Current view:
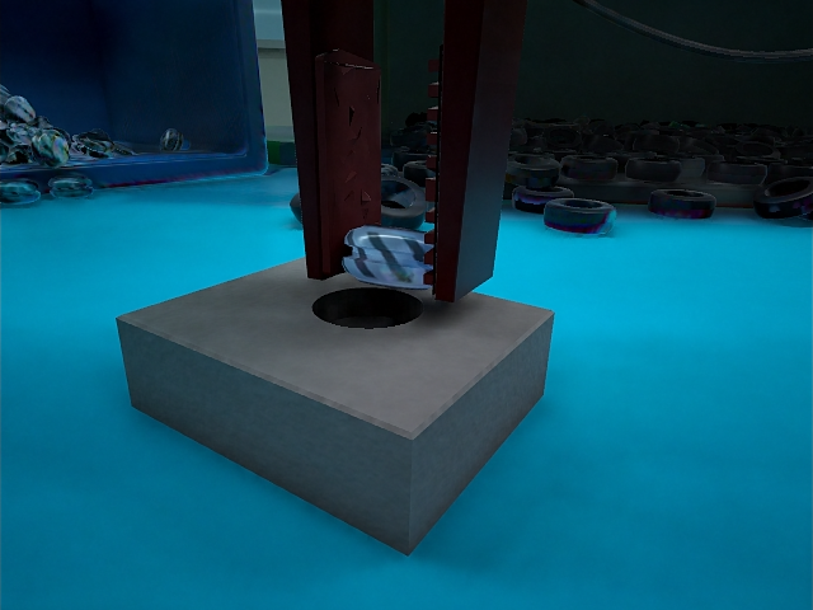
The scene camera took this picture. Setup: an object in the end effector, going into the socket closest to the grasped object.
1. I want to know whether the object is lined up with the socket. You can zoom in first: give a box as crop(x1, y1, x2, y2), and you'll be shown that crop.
crop(220, 90, 530, 400)
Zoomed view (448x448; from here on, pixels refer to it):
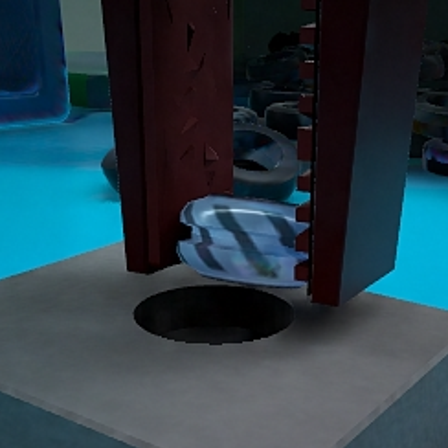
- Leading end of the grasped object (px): (249, 281)
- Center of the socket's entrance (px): (214, 311)
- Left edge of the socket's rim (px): (133, 310)
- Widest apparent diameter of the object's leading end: 133 px
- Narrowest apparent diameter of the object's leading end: 10 px
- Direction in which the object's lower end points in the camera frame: [-0.13, 0.99, 0.11]
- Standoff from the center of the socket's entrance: 0.43 cm
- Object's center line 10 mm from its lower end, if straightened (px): (251, 215)
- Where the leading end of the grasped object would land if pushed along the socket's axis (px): (249, 308)
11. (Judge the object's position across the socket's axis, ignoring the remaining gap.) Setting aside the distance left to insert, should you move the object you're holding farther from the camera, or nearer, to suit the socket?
Nearer
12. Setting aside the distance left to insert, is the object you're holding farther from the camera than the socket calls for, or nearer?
Farther
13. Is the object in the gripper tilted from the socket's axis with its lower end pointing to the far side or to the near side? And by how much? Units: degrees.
Near side, 15°
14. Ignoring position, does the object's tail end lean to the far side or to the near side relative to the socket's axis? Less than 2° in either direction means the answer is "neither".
Far side
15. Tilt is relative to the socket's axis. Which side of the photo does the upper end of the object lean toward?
The right.
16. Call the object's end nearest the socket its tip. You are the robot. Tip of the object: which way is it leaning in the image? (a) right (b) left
b
